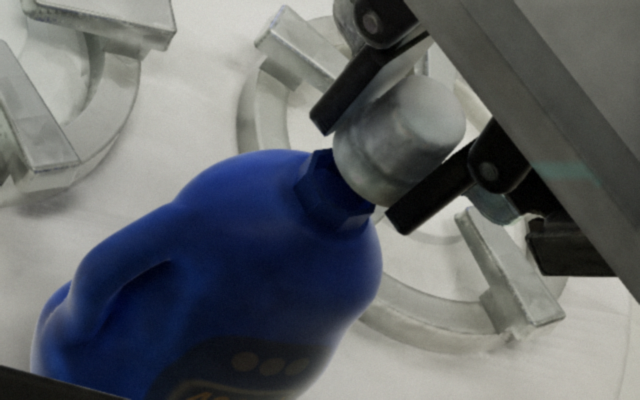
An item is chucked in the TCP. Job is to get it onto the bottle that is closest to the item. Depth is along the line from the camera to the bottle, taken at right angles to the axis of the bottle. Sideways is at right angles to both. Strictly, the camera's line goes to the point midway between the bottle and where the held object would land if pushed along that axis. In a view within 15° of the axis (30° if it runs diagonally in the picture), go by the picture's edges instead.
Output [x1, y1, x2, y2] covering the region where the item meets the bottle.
[270, 40, 510, 280]
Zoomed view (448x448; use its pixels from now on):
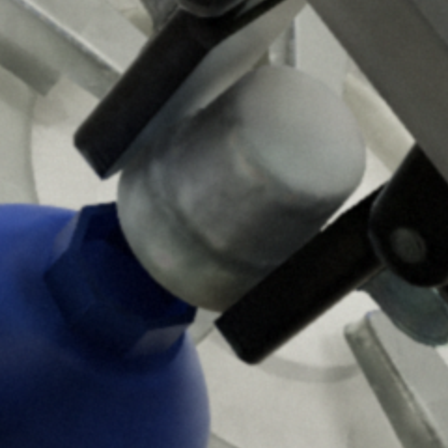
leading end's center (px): (201, 227)
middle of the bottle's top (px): (138, 263)
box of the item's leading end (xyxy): [114, 140, 286, 316]
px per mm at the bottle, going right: 8.1
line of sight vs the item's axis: 44°
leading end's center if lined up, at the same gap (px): (162, 238)
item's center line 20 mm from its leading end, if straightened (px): (290, 133)
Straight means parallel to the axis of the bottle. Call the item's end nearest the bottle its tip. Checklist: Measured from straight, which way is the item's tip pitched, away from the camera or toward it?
The tip is pitched 6° away from the camera.
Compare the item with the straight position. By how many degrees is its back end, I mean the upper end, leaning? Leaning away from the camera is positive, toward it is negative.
-6°
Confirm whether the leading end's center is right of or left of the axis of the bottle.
right
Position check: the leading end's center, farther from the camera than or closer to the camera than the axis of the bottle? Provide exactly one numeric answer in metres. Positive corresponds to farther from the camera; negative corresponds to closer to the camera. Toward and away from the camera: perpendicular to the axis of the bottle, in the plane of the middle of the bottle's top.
0.007
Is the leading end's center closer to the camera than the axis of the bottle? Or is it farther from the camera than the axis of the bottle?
farther
